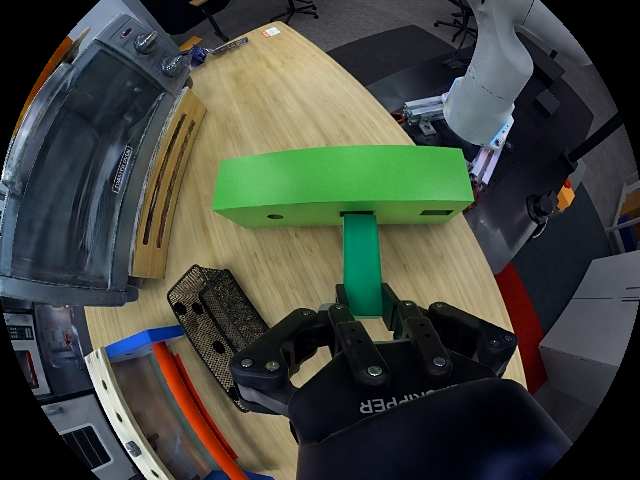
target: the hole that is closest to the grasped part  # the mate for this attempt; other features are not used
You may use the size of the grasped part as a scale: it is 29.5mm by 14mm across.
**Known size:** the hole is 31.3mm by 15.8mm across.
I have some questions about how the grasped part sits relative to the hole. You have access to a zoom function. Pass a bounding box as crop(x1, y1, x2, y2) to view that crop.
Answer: crop(290, 190, 430, 330)
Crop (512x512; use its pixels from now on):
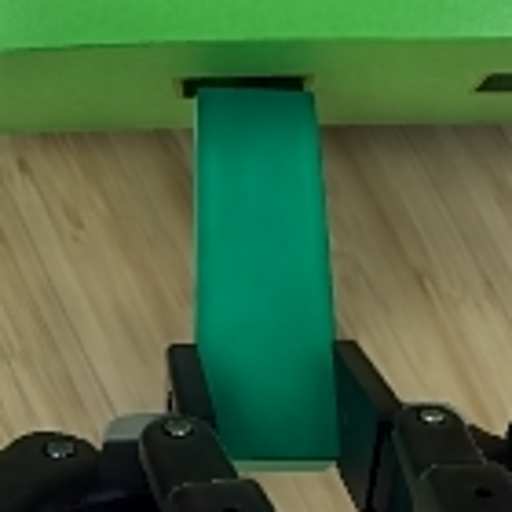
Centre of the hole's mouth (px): (243, 86)
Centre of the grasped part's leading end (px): (253, 103)
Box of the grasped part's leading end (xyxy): [193, 84, 315, 122]
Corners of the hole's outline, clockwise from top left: (179, 78), (307, 75), (302, 94), (183, 97)
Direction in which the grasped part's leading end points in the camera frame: [0.05, -0.85, 0.52]
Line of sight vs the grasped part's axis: 53 degrees
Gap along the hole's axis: 4 mm
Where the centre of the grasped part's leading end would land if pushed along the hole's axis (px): (252, 87)
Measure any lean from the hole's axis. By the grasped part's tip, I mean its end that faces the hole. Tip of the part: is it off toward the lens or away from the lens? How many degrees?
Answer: Away from the lens, 20°
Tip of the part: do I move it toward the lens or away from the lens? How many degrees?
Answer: Toward the lens, 20°
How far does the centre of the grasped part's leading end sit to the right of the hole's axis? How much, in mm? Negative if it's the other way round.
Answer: 2
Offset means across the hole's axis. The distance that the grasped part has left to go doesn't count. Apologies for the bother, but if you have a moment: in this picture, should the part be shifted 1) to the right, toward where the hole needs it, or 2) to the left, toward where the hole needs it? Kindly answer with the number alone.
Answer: 2
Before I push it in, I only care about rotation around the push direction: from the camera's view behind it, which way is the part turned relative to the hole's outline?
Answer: Clockwise
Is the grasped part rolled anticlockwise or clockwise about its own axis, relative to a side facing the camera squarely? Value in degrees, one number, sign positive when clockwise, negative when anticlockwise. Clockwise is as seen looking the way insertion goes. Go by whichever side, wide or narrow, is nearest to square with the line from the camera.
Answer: 8
